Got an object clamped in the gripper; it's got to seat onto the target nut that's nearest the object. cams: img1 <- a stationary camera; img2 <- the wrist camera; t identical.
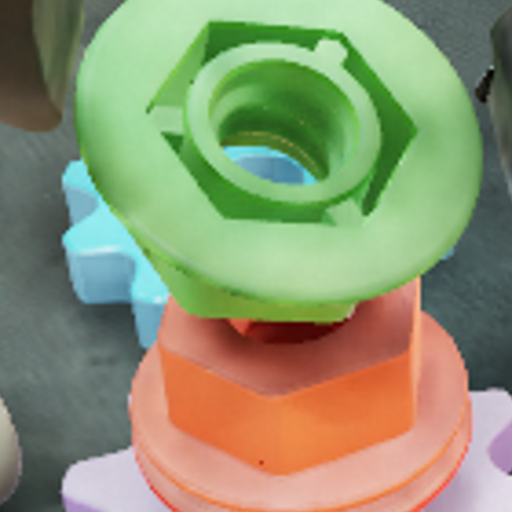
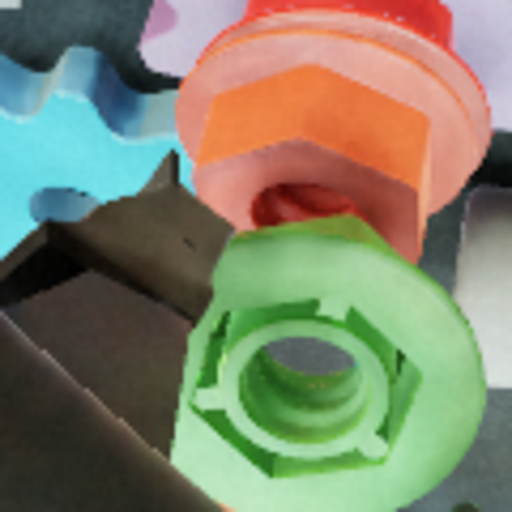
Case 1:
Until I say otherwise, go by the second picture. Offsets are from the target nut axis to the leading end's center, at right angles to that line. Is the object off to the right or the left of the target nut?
It's off to the right.
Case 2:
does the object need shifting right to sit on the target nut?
no
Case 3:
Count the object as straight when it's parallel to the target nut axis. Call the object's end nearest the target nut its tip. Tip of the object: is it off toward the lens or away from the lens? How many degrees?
Away from the lens, 25°
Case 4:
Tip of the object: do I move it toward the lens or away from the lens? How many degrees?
Toward the lens, 25°
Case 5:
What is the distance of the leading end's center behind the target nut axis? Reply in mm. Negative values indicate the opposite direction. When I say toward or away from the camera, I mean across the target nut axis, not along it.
0.1
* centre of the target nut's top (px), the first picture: (291, 298)
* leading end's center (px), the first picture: (256, 205)
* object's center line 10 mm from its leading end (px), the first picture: (279, 137)
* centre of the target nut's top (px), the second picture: (306, 220)
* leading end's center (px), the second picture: (315, 323)
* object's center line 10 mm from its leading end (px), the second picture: (306, 378)
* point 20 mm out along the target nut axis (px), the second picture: (273, 377)
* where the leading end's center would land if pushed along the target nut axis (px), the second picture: (333, 226)
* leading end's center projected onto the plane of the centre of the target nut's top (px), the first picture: (267, 313)
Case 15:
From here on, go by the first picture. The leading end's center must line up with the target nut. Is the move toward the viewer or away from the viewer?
away
